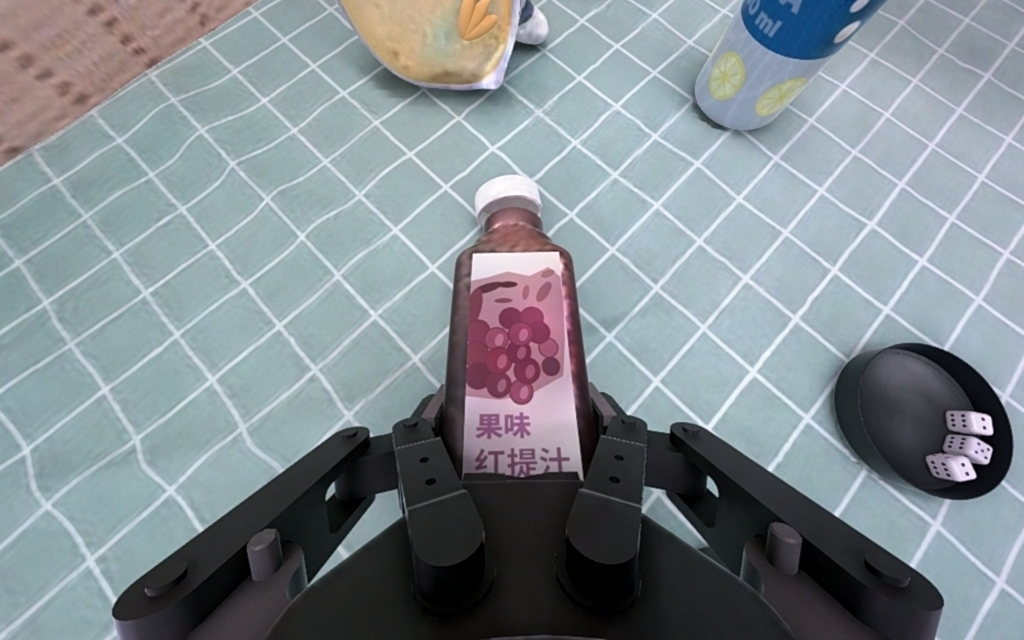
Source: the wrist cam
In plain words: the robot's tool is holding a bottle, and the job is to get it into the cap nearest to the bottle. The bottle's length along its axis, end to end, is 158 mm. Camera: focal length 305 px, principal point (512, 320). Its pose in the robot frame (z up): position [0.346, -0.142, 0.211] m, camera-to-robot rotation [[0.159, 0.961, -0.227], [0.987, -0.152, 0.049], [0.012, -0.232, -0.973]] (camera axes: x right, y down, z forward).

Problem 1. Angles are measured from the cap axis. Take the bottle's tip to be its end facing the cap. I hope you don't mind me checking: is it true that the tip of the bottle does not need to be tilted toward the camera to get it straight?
No

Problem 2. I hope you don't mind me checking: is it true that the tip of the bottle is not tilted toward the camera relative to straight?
Yes

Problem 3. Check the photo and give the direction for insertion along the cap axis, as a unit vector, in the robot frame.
[-1.00, 0.00, 0.00]

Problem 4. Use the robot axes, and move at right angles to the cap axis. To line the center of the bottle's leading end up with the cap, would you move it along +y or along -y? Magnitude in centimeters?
-y, 0.04 cm

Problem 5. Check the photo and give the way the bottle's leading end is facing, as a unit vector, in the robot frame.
[-0.96, 0.14, -0.24]

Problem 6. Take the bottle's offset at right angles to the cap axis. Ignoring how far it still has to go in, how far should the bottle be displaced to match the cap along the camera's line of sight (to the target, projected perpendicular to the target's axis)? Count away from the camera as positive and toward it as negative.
+2.9 mm

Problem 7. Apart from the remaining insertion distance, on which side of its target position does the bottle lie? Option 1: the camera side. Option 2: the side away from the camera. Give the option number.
1

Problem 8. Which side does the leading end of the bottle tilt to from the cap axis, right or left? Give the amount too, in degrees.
Right, 6°
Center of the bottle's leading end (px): (513, 229)
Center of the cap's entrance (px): (509, 215)
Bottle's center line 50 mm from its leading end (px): (515, 301)
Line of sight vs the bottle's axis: 46°
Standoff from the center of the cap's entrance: 1.16 cm
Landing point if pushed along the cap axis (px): (510, 213)
